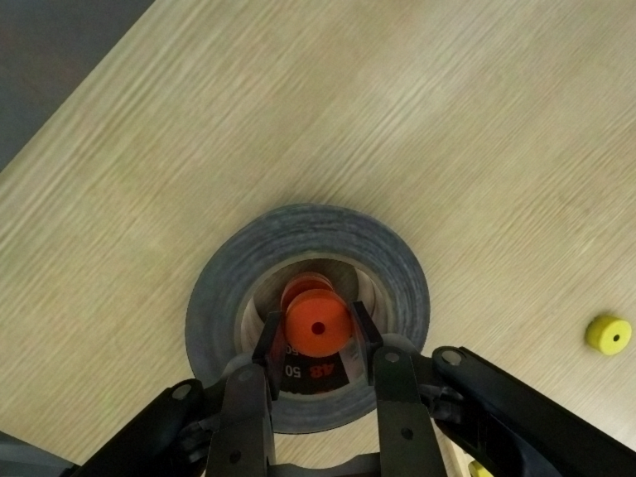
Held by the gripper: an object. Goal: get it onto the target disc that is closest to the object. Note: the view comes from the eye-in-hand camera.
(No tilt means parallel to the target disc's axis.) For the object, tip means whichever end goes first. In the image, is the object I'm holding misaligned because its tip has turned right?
Yes
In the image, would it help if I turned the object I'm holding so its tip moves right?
No
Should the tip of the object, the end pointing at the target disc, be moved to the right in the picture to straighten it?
No
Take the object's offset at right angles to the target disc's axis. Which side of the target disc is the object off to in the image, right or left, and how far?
Right, 3 mm
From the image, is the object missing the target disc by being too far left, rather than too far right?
No
